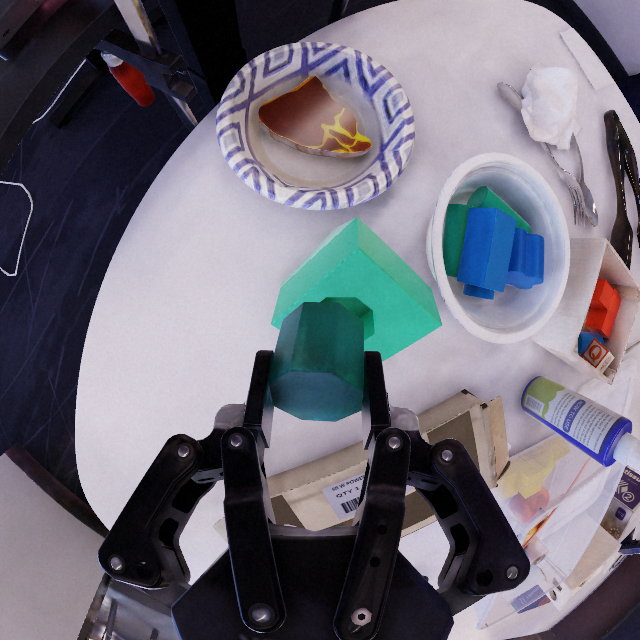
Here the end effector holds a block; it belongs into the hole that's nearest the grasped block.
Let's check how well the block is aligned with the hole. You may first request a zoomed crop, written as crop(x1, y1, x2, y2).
crop(180, 150, 490, 460)
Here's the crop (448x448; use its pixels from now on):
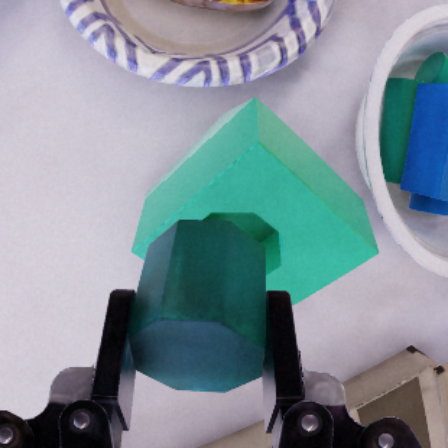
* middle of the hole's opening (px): (233, 251)
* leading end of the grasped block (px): (207, 262)
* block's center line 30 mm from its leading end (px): (198, 335)
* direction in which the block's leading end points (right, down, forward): [0.10, -0.69, 0.72]

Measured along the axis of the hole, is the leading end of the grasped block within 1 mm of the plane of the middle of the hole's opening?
no
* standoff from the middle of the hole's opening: 27.4 mm
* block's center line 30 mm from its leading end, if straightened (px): (201, 334)
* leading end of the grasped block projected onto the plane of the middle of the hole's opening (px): (212, 212)

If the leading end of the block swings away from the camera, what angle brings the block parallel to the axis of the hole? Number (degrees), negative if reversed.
1

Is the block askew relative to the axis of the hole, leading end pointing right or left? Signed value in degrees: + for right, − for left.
1

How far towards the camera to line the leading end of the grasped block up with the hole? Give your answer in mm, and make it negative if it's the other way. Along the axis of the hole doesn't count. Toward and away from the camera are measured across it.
-20.0

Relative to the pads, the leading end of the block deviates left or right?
right
